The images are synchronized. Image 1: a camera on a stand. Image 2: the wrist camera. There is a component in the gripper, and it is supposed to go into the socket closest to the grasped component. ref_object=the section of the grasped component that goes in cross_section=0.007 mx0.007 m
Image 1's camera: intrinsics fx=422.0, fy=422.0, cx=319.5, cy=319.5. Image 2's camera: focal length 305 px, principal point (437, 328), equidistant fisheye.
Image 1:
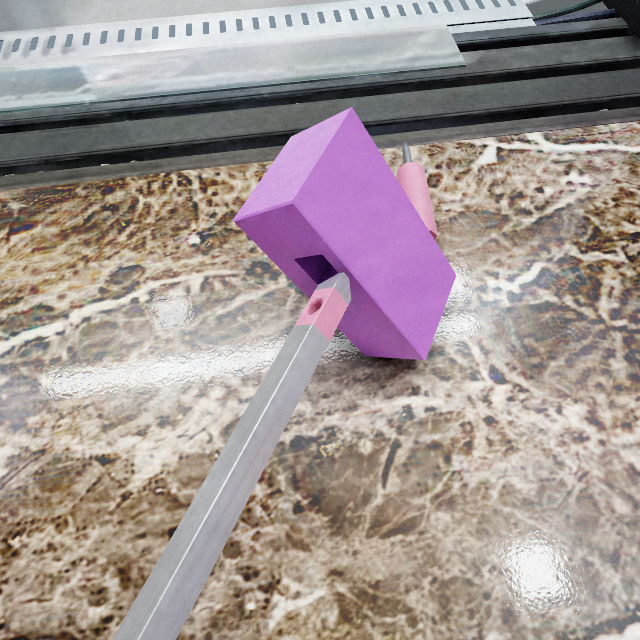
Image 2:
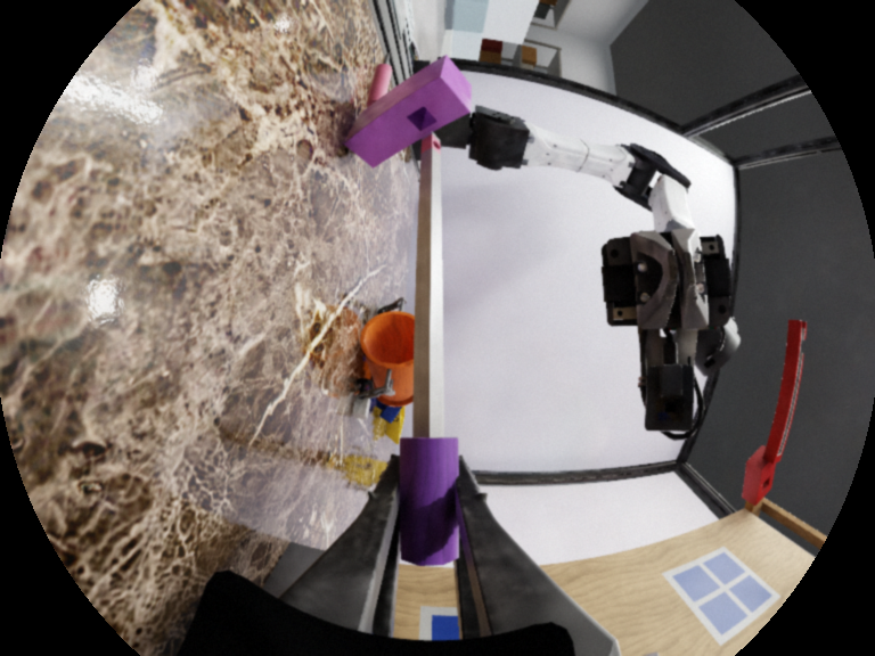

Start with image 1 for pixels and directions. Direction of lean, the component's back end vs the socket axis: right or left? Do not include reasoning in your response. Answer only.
left

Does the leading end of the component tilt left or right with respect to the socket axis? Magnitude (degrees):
right, 2°

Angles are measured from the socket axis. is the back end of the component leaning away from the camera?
no

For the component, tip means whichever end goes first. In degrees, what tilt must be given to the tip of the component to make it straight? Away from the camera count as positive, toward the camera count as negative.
-5°

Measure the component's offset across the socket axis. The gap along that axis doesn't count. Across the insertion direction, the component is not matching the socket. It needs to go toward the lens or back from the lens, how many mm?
Back from the lens, 7 mm.

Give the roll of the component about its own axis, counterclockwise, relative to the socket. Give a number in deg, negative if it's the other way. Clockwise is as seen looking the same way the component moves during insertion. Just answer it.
2

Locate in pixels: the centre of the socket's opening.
(319, 270)

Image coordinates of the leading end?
(343, 275)

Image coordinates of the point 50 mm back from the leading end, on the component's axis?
(250, 445)

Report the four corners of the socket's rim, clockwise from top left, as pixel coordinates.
(293, 258), (322, 254), (346, 281), (317, 284)

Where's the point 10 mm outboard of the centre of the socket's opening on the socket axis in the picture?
(304, 298)

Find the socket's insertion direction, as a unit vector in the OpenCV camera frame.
[0.41, -0.81, 0.41]

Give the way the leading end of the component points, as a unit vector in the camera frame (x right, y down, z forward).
[0.42, -0.76, 0.50]

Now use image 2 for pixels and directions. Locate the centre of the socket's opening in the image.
(421, 119)

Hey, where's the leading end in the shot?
(431, 133)

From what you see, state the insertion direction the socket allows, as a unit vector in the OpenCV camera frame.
[0.09, -0.93, 0.36]

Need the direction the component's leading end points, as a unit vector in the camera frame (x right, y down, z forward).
[0.00, -0.93, 0.36]

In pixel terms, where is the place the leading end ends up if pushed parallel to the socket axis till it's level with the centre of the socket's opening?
(431, 131)

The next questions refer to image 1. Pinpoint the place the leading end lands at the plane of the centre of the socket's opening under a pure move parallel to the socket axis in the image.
(346, 269)

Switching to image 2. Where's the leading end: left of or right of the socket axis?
right

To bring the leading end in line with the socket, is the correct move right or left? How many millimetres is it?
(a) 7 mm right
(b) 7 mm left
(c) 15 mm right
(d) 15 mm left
b
